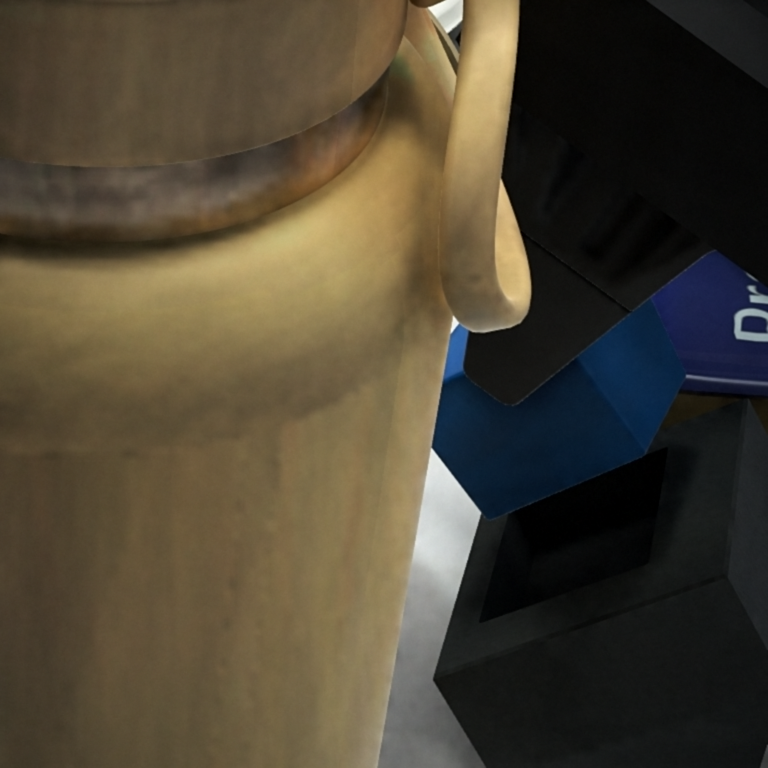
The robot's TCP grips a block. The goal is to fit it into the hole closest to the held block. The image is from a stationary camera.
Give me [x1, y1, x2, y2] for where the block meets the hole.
[358, 280, 768, 690]
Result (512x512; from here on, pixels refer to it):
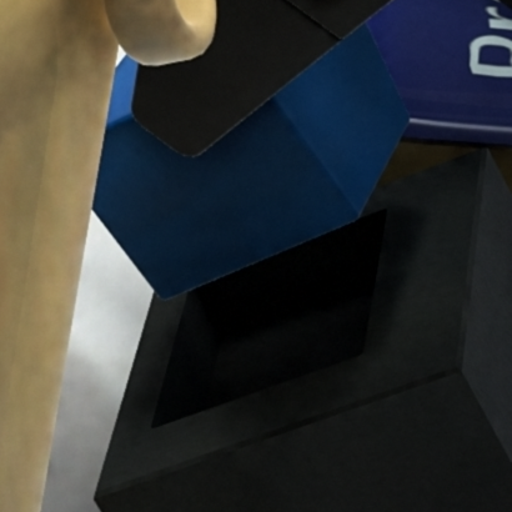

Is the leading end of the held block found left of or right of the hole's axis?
Right

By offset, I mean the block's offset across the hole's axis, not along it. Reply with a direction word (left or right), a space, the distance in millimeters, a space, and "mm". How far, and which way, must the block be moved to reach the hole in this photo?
left 9.8 mm

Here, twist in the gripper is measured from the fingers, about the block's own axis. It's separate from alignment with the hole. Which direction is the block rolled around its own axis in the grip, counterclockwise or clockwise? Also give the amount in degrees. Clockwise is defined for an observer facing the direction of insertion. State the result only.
0°

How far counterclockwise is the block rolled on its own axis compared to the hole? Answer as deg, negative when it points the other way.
-4

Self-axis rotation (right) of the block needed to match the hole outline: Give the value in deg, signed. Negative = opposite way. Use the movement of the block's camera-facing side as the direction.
4

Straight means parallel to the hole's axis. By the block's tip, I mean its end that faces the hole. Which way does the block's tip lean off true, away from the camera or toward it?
Toward

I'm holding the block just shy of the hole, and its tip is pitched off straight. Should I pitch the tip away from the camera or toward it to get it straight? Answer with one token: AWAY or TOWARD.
AWAY

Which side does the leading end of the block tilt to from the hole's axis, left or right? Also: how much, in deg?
Right, 1°

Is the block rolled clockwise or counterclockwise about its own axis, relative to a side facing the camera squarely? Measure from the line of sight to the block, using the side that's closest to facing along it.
Clockwise

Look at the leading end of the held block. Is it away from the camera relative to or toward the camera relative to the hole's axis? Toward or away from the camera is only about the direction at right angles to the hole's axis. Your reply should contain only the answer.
Toward

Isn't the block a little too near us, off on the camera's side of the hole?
Yes

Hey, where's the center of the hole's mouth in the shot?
[272, 315]

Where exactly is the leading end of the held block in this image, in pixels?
[289, 210]

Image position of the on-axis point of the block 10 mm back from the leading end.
[255, 152]

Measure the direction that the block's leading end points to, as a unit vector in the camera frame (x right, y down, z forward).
[0.50, 0.84, 0.20]

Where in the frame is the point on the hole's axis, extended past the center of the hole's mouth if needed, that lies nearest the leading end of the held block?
[223, 229]

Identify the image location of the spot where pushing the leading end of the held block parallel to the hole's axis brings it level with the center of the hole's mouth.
[338, 298]
